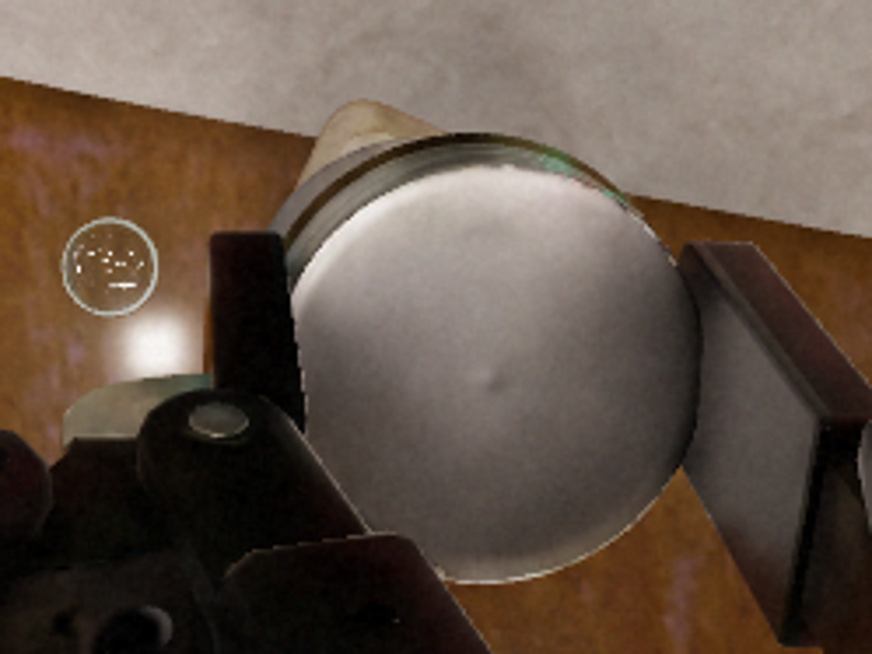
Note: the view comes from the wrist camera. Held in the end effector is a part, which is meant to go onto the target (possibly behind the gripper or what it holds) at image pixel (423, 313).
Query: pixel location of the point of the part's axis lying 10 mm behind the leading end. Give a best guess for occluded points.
[484, 371]

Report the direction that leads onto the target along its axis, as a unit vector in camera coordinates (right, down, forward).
[0.12, 0.06, 0.99]

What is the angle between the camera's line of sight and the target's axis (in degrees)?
2.2°

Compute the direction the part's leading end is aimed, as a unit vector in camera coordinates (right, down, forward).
[-0.02, -0.17, 0.99]

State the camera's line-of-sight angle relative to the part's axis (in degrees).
19.3°

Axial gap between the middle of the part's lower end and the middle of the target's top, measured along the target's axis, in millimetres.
Can't tell exactly from nearly end-on: roughly 6 to 26 mm. A side view would settle it.

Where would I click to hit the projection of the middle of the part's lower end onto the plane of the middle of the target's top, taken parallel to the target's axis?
[459, 333]

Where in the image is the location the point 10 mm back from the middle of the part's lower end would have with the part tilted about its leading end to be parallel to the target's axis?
[469, 347]

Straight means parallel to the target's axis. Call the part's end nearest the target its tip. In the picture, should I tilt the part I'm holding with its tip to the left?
No

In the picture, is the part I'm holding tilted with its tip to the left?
Yes

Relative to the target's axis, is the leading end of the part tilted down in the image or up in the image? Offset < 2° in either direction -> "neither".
up

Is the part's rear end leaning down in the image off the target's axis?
yes

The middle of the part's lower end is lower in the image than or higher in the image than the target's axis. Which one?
lower

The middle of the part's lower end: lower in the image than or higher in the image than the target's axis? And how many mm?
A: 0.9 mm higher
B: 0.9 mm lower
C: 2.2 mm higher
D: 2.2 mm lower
D
